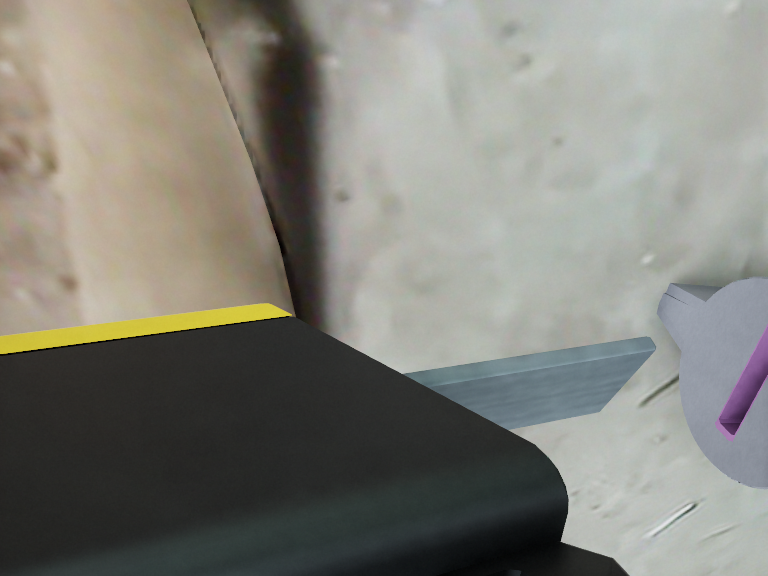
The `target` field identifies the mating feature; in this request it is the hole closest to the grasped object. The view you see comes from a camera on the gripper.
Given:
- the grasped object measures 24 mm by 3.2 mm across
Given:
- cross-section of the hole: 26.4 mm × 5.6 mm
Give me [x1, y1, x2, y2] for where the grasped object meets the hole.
[368, 100, 768, 500]
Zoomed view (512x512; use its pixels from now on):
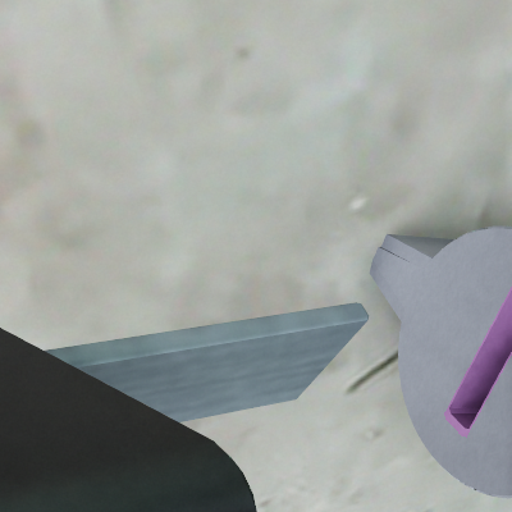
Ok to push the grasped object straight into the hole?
Not yet. Swing the grasped object's back end 9 degrees toward the top of the picture and 2 degrees to the far side, pivoting on its leading end. Twist it 21 degrees counterclockwise, as seen from its back end. Shift the grasped object 2.6 mm to the far side. Then push it straight in.
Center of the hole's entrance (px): (490, 359)
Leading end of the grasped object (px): (328, 352)
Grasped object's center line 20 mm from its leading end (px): (220, 371)
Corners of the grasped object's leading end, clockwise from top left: (361, 299), (372, 317), (297, 400), (288, 383)
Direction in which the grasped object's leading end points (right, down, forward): [0.91, -0.10, 0.40]
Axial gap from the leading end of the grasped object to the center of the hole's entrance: 35.3 mm
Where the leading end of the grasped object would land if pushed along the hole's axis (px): (502, 357)
